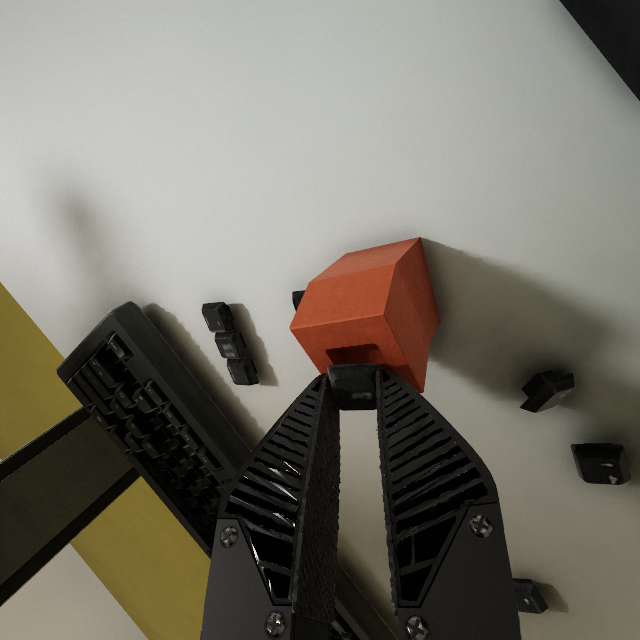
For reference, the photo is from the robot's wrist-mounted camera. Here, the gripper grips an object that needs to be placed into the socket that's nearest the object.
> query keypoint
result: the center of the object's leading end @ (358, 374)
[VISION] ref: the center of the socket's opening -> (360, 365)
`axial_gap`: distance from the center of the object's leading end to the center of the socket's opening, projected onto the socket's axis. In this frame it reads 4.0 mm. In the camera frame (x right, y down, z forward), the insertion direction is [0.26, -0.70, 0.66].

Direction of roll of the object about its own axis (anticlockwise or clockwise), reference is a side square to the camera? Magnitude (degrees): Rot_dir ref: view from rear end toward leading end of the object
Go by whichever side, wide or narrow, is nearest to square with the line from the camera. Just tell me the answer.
Anticlockwise, 13 degrees
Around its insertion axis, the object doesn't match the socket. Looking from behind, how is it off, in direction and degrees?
Clockwise by 14°
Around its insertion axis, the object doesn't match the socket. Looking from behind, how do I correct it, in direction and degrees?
Counter-clockwise by 14°
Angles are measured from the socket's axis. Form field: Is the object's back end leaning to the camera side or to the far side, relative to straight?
The back end leans 14° to the camera side.
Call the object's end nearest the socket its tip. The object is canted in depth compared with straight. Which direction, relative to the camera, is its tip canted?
Away from the camera
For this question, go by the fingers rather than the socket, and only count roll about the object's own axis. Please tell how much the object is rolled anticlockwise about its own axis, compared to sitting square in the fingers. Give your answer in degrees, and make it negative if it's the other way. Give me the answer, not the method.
-9
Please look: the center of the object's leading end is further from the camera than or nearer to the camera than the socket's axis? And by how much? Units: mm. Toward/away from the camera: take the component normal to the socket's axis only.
0 mm
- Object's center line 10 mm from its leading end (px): (355, 394)
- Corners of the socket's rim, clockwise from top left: (323, 349), (376, 342), (396, 380), (346, 384)
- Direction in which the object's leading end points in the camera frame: [0.16, -0.53, 0.83]
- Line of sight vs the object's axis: 40 degrees
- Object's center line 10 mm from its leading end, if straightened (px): (352, 398)
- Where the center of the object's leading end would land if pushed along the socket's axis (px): (360, 365)
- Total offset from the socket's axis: 0 mm
